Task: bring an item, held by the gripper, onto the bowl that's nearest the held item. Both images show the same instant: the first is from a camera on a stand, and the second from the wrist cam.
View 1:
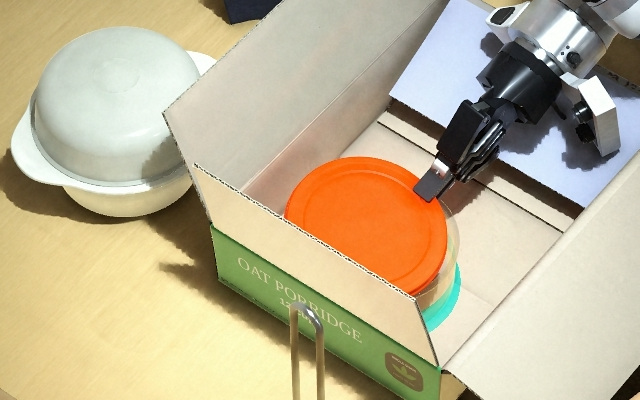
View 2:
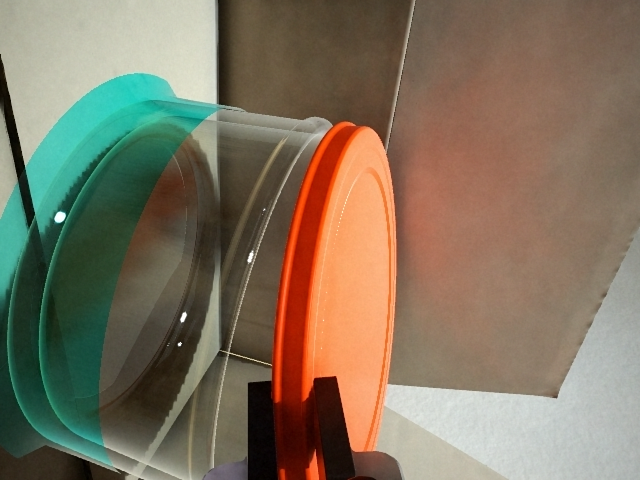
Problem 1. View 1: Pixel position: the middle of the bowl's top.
(382, 237)
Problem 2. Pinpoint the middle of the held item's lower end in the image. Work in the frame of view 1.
(365, 231)
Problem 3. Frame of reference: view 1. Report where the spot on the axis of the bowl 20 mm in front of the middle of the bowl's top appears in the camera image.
(382, 225)
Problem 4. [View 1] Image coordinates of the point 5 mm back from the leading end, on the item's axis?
(366, 228)
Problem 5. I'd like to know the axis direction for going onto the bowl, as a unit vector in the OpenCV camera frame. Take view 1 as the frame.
[0.02, 0.61, 0.80]
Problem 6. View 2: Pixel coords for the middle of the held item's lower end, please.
(342, 319)
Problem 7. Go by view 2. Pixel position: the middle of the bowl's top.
(290, 312)
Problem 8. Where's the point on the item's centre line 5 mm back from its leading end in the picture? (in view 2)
(354, 320)
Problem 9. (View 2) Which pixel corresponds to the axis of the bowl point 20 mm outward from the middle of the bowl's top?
(339, 325)
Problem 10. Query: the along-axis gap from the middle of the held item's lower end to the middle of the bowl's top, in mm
19.0 mm
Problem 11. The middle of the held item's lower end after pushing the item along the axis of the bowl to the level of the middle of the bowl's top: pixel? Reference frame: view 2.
(299, 307)
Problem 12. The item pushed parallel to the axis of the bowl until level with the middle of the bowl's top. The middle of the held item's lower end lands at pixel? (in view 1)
(365, 242)
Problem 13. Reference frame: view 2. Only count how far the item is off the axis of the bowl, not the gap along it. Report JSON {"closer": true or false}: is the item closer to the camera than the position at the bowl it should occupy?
{"closer": false}
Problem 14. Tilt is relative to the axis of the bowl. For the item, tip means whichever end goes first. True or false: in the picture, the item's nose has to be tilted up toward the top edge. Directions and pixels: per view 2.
True
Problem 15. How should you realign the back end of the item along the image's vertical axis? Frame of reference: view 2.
Tilt it down
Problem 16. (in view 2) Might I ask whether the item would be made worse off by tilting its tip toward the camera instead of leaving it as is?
No
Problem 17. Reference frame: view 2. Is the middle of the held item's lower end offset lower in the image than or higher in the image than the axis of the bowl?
Higher
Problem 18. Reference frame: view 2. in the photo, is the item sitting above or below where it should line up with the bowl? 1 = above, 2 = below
1
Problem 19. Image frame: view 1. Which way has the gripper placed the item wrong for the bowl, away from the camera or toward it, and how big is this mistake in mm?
Toward the camera, 6.0 mm.
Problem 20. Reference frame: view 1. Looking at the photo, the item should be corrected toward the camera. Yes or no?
No
